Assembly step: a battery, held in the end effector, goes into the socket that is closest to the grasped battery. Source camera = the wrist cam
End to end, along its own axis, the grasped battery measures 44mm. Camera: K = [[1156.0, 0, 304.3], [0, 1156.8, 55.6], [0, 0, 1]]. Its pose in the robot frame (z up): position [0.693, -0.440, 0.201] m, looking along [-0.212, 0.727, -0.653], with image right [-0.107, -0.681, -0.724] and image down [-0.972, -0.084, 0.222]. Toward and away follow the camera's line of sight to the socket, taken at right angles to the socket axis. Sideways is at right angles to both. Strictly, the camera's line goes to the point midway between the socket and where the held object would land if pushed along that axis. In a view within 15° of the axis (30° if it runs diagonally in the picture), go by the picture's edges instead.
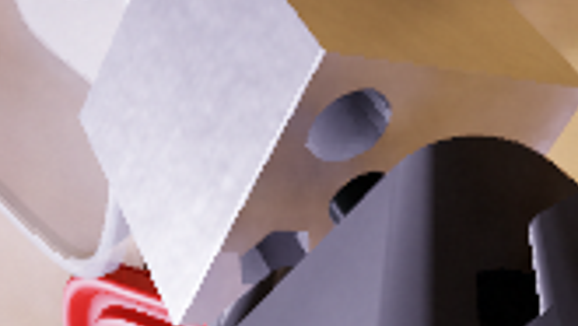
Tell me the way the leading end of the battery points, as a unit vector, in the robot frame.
[0.56, 0.81, -0.19]
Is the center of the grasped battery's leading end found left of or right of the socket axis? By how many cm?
0.45 cm left
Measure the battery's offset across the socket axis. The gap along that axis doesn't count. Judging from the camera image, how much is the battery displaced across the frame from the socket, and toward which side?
4.5 mm toward the left
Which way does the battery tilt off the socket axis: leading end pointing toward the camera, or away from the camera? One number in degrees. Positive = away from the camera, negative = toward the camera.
-6.7
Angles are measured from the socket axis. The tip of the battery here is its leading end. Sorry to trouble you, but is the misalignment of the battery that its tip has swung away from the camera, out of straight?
No
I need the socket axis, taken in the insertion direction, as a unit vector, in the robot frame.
[0.47, 0.84, -0.27]
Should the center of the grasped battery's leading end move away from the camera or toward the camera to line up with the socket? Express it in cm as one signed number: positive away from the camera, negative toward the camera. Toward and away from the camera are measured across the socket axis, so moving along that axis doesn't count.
-0.65
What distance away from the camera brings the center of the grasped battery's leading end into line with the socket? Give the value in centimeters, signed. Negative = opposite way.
-0.65
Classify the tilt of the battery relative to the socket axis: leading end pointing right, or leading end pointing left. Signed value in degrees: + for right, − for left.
-0.2
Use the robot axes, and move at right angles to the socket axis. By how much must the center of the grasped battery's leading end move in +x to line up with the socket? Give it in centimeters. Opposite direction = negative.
0.69
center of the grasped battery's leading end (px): (354, 188)
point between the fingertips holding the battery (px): (420, 302)
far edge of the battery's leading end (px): (364, 202)
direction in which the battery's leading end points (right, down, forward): [-0.47, -0.65, 0.60]
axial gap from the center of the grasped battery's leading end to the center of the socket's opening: 0.43 cm
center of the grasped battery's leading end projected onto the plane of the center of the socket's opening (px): (340, 168)
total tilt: 6.7°
